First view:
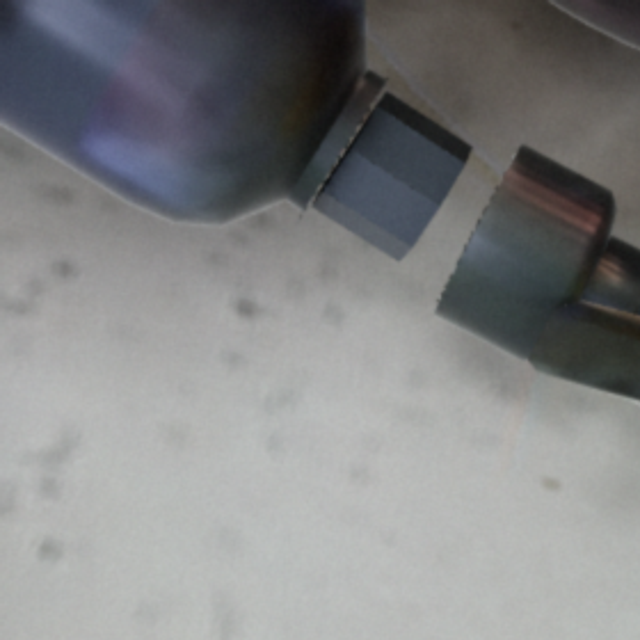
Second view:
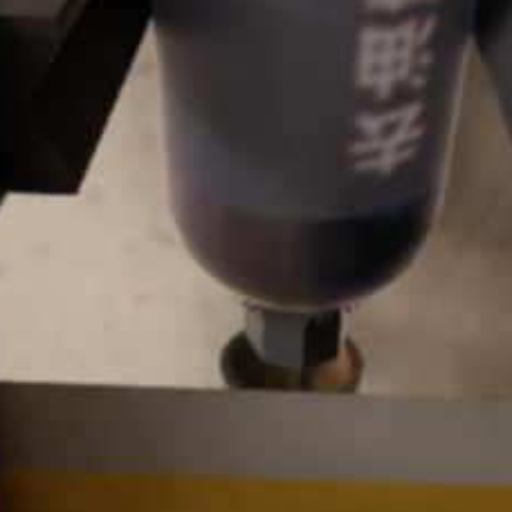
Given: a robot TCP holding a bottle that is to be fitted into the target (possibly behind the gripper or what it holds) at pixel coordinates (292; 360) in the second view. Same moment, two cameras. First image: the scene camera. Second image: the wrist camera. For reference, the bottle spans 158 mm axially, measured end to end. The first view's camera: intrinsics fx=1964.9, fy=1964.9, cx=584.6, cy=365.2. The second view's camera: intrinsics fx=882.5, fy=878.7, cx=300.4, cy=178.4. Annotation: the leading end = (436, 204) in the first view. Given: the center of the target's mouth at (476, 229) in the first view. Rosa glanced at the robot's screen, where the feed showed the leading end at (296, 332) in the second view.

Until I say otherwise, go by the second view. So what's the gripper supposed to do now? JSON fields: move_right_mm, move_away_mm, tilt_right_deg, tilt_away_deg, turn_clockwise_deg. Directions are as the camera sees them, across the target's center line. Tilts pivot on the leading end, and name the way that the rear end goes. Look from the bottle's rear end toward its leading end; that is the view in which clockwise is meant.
{"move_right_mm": -0.7, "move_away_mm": -0.2, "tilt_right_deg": 0, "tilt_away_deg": 8, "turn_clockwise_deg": 0}
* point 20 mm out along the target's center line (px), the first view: (360, 167)
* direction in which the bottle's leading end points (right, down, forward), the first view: [0.83, 0.53, 0.17]
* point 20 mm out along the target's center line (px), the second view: (295, 280)
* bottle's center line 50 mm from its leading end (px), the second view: (306, 123)
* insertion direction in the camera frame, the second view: [-0.04, 0.89, 0.46]
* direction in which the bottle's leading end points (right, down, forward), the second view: [-0.04, 0.82, 0.58]
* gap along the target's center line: 7 mm
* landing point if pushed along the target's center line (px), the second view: (295, 360)
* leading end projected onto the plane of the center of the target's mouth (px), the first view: (478, 226)

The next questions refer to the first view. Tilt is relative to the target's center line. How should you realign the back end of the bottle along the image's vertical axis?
Tilt it down

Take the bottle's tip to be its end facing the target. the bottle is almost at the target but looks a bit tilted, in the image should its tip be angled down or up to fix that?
its tip should be angled up.
